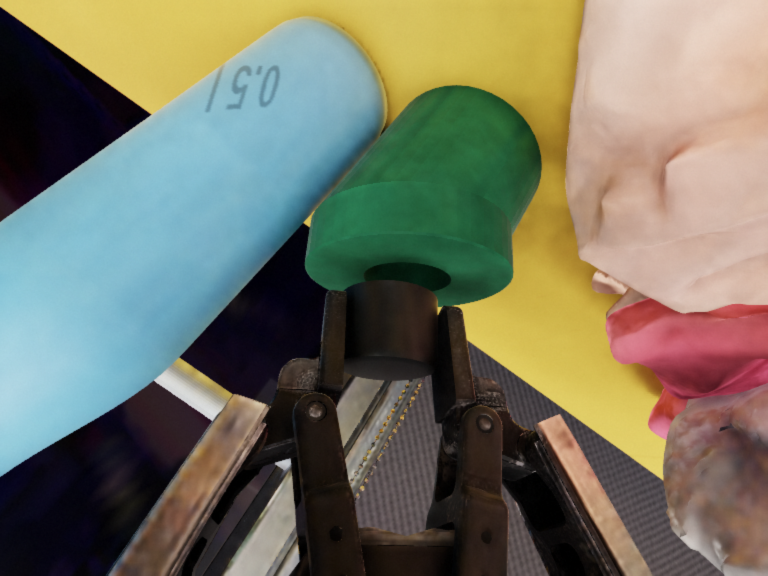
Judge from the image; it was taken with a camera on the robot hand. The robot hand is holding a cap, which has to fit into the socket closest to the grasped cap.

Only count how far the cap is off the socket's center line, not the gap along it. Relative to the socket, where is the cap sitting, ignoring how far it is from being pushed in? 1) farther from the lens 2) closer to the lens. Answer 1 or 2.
2
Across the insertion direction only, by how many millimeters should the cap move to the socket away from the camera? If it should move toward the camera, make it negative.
+16.9 mm
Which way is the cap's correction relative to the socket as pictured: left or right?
Right
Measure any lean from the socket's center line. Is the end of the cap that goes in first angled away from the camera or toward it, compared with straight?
away
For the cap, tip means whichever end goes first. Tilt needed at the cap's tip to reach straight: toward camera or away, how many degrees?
Toward, 5°
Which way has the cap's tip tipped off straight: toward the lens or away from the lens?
Away from the lens, by 5°.
